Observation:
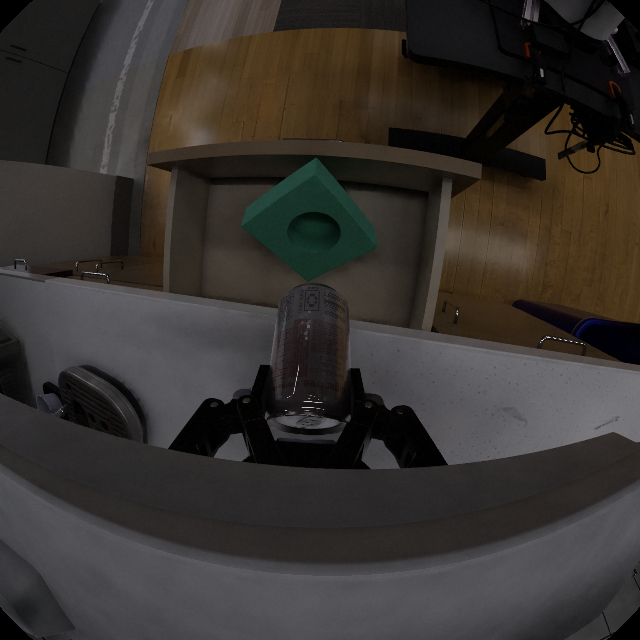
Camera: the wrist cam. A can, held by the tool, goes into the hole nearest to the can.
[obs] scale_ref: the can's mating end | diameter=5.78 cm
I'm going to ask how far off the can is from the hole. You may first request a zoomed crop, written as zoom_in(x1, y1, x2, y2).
zoom_in(150, 150, 520, 520)
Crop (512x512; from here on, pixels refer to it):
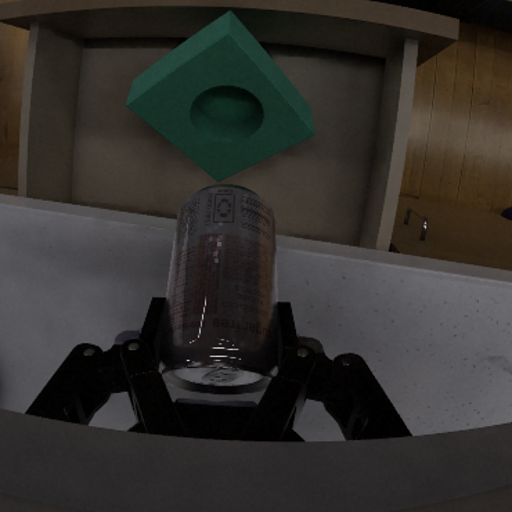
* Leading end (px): (227, 209)
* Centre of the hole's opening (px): (226, 115)
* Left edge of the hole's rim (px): (189, 114)
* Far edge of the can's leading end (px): (225, 231)
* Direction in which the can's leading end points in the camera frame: [0.03, -0.82, 0.57]
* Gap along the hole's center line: 106.1 mm
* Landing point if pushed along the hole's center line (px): (231, 100)
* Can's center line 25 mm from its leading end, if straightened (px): (225, 244)
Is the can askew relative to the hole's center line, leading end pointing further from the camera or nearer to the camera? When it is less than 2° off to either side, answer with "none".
none
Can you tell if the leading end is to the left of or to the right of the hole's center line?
Right
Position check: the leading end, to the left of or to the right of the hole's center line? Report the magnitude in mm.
Right, 3.1 mm
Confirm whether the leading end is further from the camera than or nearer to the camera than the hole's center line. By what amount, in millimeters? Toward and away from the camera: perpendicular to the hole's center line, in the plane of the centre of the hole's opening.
Nearer, 15.1 mm
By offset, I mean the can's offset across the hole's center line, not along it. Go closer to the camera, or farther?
Farther.
